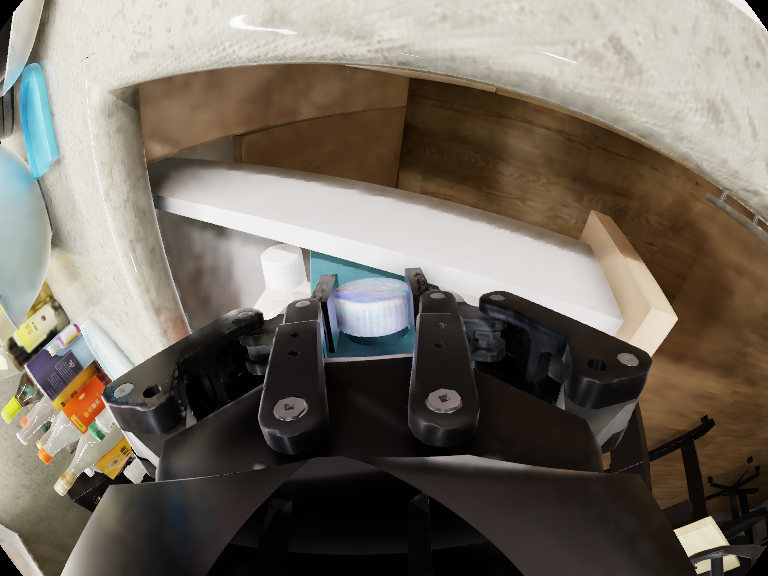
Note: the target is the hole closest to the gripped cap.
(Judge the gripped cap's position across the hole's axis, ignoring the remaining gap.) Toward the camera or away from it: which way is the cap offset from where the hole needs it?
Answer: Toward
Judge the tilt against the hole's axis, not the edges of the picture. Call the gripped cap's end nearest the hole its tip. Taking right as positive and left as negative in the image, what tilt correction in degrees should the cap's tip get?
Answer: -3°
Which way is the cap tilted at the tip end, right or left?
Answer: Right
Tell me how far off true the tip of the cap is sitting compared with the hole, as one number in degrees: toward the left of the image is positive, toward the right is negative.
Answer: -3°
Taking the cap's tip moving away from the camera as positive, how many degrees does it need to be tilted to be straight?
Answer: 15°
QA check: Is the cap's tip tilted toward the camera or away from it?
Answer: The tip is tilted 15° toward the camera.
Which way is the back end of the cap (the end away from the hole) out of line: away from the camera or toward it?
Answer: Away from the camera
